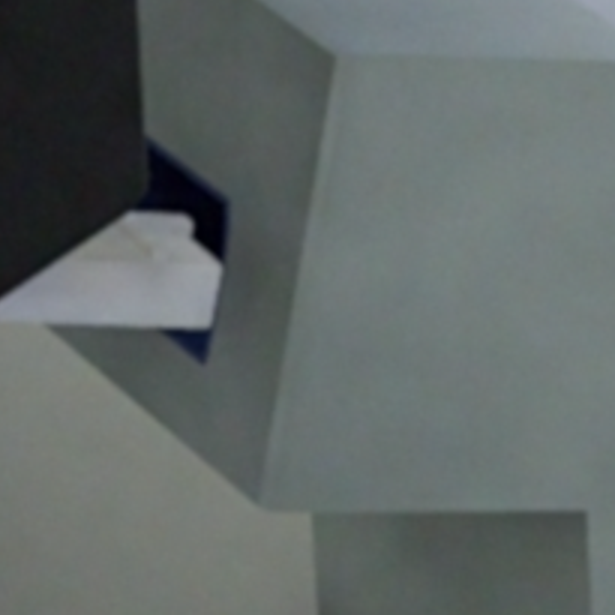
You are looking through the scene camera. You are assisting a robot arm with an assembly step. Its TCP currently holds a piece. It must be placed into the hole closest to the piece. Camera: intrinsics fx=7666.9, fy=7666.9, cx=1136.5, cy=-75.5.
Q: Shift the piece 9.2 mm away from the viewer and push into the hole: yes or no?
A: Yes. It's already straight, so go ahead.
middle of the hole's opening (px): (174,249)
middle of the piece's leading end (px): (202,271)
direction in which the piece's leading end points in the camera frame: [0.85, 0.06, 0.53]
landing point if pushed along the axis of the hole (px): (240,272)
